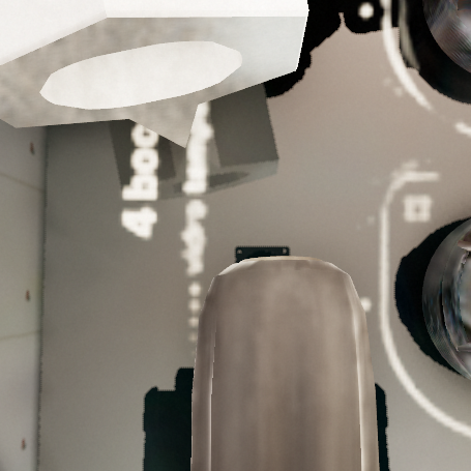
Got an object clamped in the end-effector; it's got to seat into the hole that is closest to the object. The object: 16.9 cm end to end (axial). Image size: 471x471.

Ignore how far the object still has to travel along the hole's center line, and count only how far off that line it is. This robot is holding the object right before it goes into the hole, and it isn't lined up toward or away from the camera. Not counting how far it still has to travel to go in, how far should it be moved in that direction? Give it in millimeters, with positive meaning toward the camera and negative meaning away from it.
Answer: +4.2 mm
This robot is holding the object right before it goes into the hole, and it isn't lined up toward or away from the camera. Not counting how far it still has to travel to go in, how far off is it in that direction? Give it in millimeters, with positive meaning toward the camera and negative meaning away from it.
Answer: -4.2 mm
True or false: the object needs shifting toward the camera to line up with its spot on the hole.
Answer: True
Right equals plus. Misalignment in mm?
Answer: 14.0 mm
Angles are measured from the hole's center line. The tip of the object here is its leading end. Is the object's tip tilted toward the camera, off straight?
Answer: No.
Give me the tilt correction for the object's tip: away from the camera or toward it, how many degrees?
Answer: Toward the camera, 6.6°
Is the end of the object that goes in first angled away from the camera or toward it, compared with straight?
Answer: away
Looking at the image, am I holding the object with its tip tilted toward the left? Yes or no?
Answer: No
